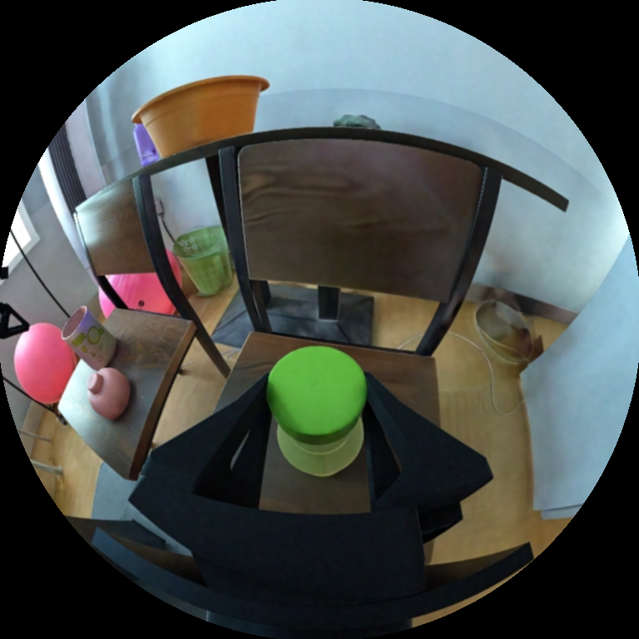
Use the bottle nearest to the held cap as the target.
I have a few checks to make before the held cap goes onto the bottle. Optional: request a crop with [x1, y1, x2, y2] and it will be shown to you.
[240, 340, 380, 480]
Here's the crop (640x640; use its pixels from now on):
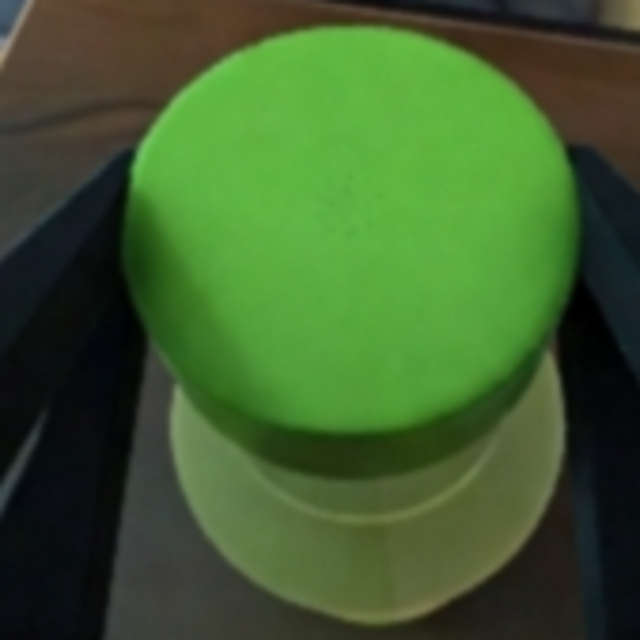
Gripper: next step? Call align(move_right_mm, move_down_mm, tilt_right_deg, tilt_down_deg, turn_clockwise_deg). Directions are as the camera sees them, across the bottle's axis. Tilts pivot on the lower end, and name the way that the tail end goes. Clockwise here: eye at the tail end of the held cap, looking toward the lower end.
align(0.5, 4.7, 0, 4, 0)
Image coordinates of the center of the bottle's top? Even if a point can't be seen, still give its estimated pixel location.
(363, 372)
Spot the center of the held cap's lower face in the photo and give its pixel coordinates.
(354, 288)
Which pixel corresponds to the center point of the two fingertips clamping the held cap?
(353, 190)
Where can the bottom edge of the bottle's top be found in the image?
(362, 516)
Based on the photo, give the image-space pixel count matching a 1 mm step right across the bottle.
7.1
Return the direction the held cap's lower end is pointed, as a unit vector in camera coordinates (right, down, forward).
[0.02, 0.70, 0.72]
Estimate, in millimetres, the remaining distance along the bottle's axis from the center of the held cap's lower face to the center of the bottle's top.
Unclear when looking along the axis: roughly 21 to 37 mm. A side view would settle it.
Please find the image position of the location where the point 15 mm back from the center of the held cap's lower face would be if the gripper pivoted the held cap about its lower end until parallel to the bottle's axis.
(350, 244)
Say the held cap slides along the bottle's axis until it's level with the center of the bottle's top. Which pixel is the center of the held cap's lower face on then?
(359, 341)
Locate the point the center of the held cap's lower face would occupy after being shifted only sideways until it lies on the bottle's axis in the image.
(358, 325)
